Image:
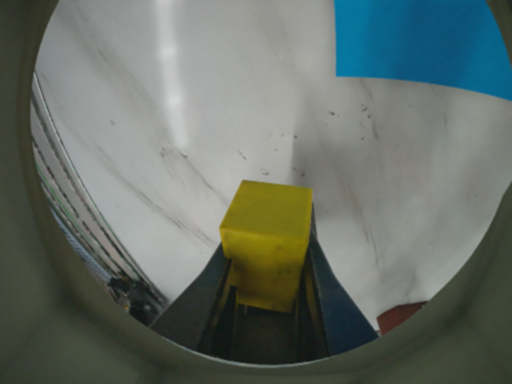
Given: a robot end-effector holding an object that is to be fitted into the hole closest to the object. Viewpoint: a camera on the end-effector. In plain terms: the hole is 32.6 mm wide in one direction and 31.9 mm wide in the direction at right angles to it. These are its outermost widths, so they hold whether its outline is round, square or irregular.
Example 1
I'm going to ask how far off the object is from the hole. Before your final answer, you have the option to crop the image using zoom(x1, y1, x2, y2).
zoom(170, 160, 330, 320)
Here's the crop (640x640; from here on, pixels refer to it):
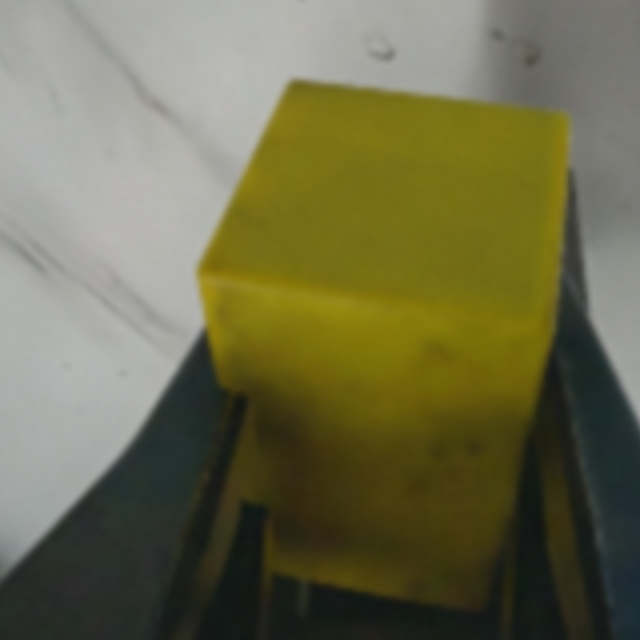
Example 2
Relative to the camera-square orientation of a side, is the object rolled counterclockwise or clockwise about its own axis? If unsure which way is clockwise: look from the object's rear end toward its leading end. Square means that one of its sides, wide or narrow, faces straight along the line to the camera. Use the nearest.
Clockwise
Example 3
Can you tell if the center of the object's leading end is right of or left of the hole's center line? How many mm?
Left, 4.4 mm
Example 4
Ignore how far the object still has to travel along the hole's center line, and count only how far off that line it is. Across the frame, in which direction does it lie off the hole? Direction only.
left
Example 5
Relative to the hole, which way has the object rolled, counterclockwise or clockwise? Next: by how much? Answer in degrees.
Clockwise, 9.3 degrees
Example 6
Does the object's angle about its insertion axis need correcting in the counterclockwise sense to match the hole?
Yes.
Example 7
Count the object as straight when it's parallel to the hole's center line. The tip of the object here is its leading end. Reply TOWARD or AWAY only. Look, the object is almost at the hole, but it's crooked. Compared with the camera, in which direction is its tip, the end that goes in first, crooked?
TOWARD
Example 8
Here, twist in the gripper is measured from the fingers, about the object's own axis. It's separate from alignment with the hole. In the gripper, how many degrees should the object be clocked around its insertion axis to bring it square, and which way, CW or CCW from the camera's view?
9.0° CCW
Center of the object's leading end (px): (391, 501)
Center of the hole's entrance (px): (421, 518)
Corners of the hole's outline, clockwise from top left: (316, 415), (531, 422), (537, 625), (296, 617)
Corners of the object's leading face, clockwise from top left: (312, 399), (512, 432), (483, 614), (256, 571)
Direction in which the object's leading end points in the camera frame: [0.02, 0.79, 0.61]
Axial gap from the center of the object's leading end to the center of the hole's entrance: 6.9 mm
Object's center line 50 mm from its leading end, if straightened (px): (403, 296)
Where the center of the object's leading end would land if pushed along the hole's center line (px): (390, 518)
